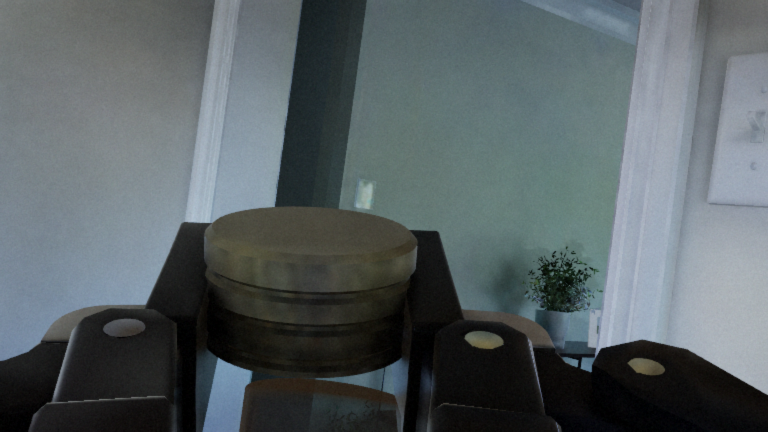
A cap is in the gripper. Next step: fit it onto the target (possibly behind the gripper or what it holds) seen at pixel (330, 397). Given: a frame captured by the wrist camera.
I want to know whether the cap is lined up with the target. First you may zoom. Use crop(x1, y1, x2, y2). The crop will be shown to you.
crop(110, 82, 460, 432)
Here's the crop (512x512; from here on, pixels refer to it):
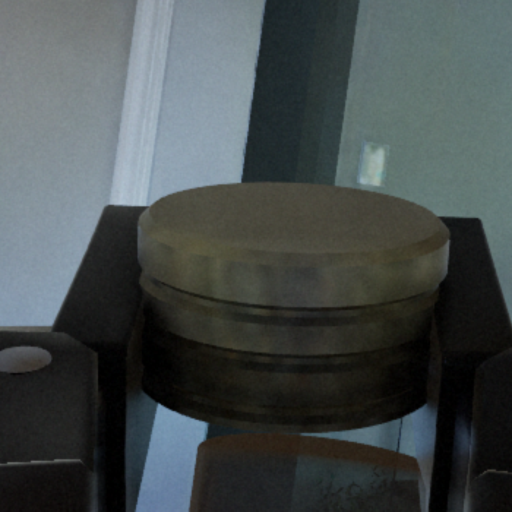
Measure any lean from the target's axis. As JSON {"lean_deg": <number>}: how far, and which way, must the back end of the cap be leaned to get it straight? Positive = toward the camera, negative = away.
{"lean_deg": -13}
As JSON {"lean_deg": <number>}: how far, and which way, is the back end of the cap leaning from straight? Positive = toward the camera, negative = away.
{"lean_deg": 13}
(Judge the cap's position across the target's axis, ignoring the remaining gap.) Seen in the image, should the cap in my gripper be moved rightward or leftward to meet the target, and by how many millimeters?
Rightward, 4.5 mm
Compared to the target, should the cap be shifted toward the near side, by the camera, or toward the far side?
Toward the near side, 3.4 mm.
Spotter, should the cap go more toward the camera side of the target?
Yes
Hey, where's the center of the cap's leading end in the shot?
(288, 373)
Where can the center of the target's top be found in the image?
(322, 461)
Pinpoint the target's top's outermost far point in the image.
(323, 437)
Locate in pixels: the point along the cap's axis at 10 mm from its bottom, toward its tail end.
(293, 280)
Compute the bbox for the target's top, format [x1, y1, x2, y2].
[198, 432, 444, 494]
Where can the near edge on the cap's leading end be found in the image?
(280, 435)
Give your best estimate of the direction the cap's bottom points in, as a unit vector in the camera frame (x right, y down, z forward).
[-0.07, 0.97, 0.22]
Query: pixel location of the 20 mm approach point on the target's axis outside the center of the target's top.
(348, 263)
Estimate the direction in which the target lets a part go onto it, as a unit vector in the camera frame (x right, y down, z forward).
[-0.13, 0.99, -0.01]
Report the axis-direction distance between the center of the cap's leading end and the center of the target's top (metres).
0.0078 m
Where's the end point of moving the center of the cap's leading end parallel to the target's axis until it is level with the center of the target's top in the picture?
(278, 448)
